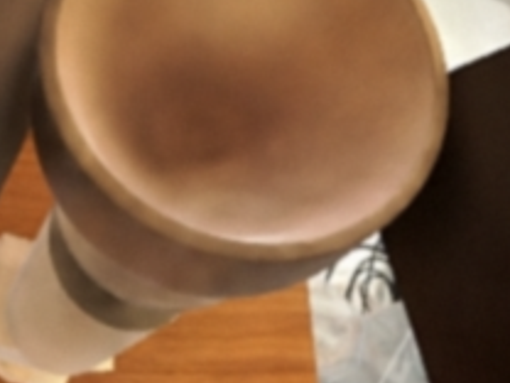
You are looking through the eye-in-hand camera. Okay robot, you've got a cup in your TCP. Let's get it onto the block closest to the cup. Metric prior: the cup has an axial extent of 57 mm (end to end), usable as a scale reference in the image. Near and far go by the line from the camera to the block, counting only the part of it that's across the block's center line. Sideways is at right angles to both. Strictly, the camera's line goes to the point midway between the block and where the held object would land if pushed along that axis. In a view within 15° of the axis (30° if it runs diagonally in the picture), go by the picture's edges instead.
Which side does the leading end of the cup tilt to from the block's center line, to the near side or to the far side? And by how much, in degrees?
Far side, 17.0°
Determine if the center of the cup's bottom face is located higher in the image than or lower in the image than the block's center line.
Higher
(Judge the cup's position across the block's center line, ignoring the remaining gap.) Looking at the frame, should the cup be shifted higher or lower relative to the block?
Lower
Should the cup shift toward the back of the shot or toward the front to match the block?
Toward the front
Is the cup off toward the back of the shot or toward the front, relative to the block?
Toward the back
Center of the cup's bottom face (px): (171, 195)
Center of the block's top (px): (131, 244)
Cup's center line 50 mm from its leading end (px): (241, 76)
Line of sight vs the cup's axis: 18.4°
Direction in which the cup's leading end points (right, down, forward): [-0.19, 0.33, 0.92]
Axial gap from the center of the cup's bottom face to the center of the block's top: 7.4 mm
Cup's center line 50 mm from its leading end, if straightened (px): (363, 91)
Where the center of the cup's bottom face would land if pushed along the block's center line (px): (152, 206)
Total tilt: 19.1°
